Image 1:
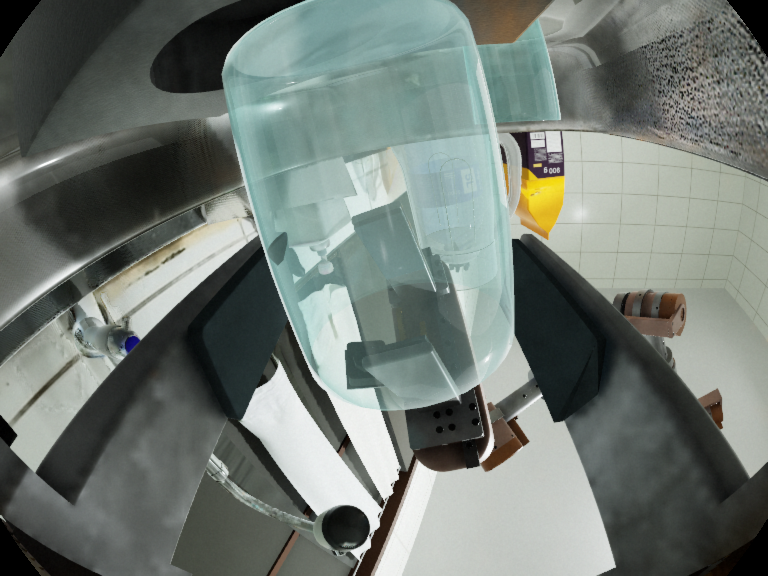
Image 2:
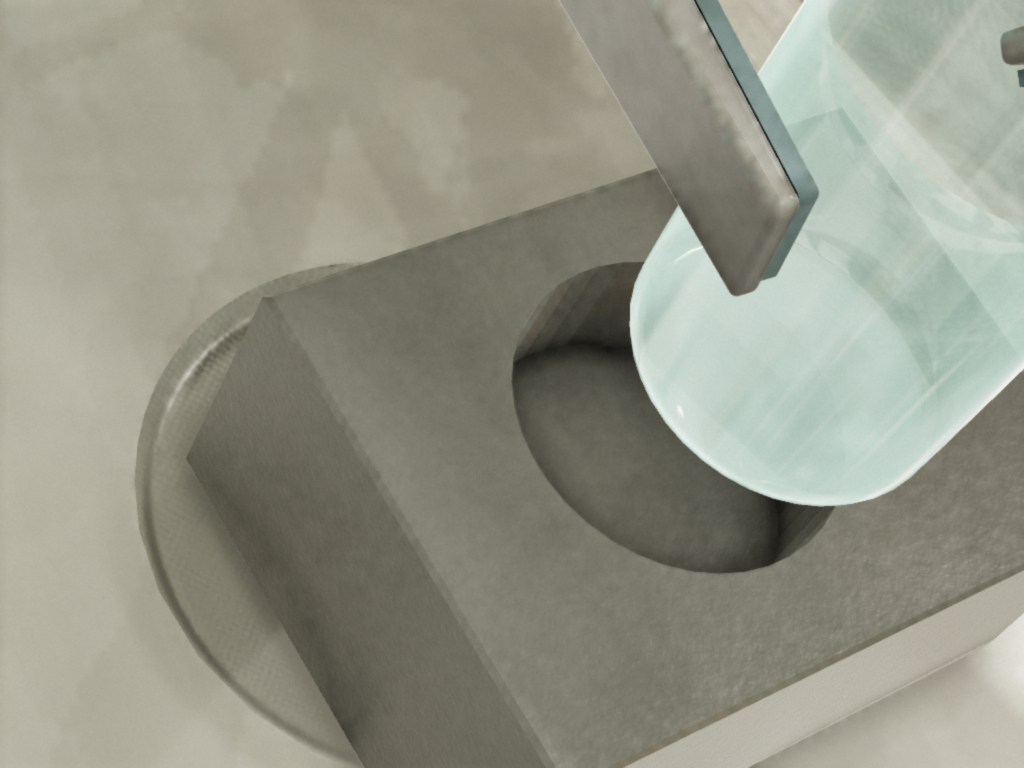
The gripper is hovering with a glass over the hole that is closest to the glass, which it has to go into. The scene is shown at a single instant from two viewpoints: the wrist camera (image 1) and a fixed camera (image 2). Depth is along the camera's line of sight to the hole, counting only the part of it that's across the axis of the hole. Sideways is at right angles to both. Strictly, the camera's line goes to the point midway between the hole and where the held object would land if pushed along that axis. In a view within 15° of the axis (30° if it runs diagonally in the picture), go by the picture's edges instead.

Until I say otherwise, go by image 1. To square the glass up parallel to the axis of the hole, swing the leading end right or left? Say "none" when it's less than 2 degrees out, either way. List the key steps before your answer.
Leading end at [343, 40]
50 mm back along its center line: [392, 256]
If it were straight, that would be at [390, 255]
The difference has a component of 1.5 px right
At about 4.27 px/mm, that's 1.5 / 4.27 = 0.4 mm
Its tail end leans asin(0.4 / 50) = 0° that way
Answer: none

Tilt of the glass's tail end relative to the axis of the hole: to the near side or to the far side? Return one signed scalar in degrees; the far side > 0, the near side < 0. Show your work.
If it were straight, the glass would be seen about 71° from end-on
It's seen about 70° from end-on
Its tail end leans 71 - 70 = 1° to the near side, so its leading end points to the far side
Answer: -1

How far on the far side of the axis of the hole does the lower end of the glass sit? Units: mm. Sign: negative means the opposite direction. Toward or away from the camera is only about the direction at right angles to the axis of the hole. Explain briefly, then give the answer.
Image 1: leading end at [343, 40], hole at [268, 49]
Image 2: leading end at [779, 366], hole at [681, 412]
Let g be the gap along the axis, d the offset away from image 1's camera, and s the offset to the right in image 1
s ≈ 16.0 mm
In image 1 it looks 1.5 mm out along the axis: 0.93 g + 0.35 d - 0.04 s = 1.5
In image 2 it looks 14.4 mm out along the axis: 0.64 g - 0.54 d + 0.55 s = 14.4
Solving: g = 4.3 mm, d = -5.3 mm
Answer: -5.3

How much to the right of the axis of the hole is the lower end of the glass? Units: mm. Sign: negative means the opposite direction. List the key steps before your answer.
Leading end at [343, 40], hole at [268, 49]
Gap along the axis ≈ 4.3 mm
Pushed straight in, it lands at [339, 23]
Its miss has a component of 75.1 px right
Scale that way ≈ 4.69 px/mm
Offset = 75.1 / 4.69 = 16.0 mm
Answer: 16.0
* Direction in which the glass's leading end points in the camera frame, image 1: [-0.21, -0.87, -0.45]
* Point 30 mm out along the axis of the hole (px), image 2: [766, 302]
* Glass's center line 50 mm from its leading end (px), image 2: [938, 166]
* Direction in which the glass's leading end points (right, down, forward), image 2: [-0.34, 0.53, 0.78]
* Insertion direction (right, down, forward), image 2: [-0.34, 0.52, 0.79]
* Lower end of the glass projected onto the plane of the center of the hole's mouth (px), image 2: [767, 381]
